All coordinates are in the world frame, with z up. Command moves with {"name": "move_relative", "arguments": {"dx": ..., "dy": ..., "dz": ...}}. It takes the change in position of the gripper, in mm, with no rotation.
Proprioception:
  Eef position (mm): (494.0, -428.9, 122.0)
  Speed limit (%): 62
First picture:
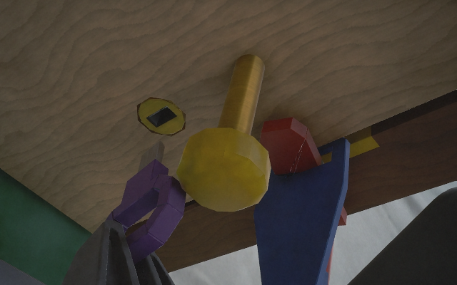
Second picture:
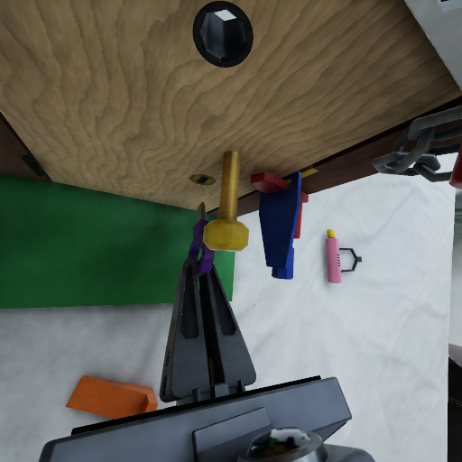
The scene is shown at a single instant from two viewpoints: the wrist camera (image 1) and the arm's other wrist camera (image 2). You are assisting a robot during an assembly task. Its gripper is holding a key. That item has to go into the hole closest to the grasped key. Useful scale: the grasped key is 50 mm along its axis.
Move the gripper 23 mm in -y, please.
{"name": "move_relative", "arguments": {"dx": 0.0, "dy": -23.0, "dz": 0.0}}
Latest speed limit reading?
62%
